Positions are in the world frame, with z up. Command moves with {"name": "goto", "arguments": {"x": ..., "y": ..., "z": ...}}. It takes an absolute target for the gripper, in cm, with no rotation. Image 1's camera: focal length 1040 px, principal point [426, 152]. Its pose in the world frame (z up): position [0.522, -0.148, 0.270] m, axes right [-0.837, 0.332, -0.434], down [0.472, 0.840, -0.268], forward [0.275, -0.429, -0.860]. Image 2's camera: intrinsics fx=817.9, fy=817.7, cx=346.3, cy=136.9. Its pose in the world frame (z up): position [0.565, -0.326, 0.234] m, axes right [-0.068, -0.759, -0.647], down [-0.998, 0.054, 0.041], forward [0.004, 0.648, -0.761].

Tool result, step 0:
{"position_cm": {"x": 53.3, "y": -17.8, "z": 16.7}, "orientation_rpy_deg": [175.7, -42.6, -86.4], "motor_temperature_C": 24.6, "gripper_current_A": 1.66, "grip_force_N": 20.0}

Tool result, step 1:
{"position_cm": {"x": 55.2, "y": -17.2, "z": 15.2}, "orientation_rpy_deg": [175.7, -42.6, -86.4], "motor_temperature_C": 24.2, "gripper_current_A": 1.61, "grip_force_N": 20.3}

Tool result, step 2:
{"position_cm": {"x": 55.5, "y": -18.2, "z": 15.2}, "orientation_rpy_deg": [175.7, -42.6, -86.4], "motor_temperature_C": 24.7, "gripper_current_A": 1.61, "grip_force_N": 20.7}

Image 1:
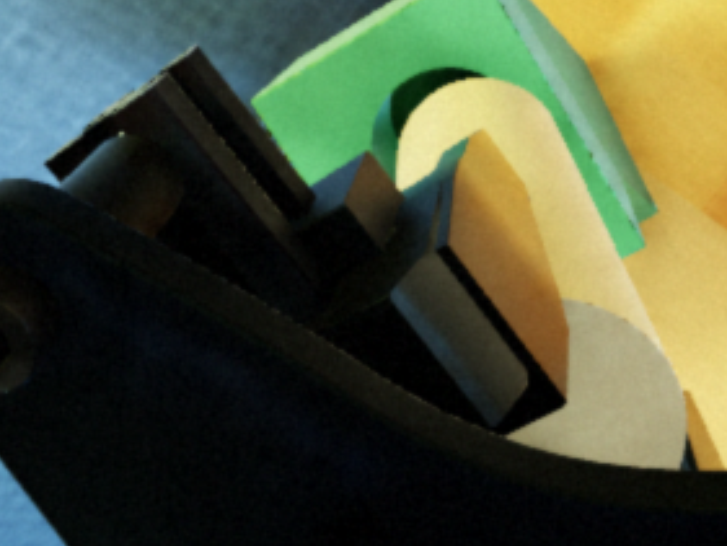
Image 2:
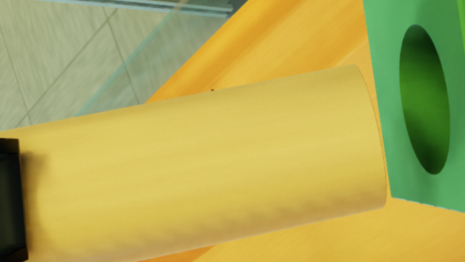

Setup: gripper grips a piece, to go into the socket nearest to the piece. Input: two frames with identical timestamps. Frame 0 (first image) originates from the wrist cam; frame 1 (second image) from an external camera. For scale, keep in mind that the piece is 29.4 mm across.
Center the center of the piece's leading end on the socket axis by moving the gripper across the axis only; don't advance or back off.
{"name": "goto", "arguments": {"x": 56.1, "y": -18.4, "z": 15.4}}
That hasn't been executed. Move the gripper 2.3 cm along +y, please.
{"name": "goto", "arguments": {"x": 55.5, "y": -15.9, "z": 15.2}}
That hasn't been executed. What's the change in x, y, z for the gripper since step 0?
{"x": 2.2, "y": -0.4, "z": -1.5}
